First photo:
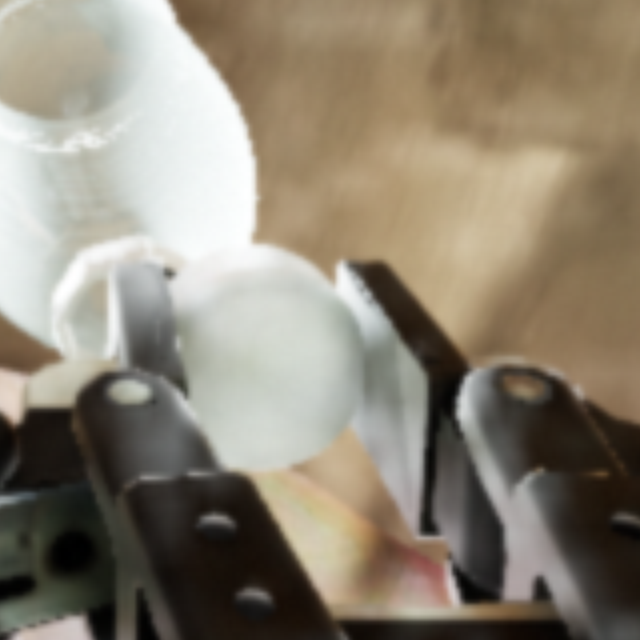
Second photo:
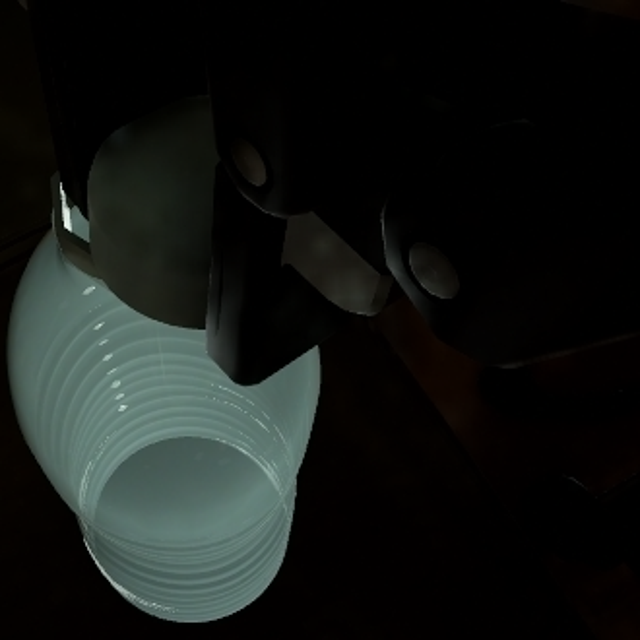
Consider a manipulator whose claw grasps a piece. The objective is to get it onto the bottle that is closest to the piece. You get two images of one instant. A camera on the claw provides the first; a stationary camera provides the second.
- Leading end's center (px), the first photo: (246, 340)
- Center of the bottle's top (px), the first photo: (136, 332)
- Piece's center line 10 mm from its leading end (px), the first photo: (260, 368)
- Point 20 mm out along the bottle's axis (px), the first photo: (154, 409)
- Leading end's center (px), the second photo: (201, 238)
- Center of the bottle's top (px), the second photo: (130, 191)
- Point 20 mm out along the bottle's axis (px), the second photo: (113, 95)
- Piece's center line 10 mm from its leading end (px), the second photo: (207, 185)
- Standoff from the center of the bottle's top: 5 mm
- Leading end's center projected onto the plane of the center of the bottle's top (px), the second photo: (202, 258)
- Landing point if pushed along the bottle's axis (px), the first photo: (239, 323)
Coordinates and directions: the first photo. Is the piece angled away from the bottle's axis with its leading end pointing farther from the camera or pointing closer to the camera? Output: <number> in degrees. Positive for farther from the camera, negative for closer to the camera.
9
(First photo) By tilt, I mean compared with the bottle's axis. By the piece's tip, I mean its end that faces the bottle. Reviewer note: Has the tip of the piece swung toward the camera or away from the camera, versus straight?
The tip has swung 9° away from the camera.
